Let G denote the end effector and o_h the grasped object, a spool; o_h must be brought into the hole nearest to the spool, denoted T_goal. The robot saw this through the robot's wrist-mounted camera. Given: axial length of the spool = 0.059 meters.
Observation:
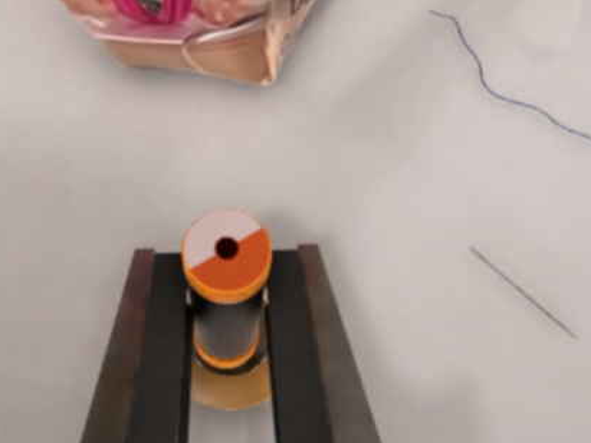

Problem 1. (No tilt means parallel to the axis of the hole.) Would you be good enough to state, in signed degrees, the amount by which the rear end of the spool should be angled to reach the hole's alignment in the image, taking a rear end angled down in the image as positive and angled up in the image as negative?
+12°

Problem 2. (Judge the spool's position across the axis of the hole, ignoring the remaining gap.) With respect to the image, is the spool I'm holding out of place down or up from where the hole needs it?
down

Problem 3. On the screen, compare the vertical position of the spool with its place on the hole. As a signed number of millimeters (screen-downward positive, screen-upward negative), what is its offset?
+4.0 mm

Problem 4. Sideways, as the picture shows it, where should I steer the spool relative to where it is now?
Further right

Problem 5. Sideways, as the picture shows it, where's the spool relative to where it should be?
Too far left

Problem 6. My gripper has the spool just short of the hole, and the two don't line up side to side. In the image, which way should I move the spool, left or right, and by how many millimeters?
Right, 0.7 mm
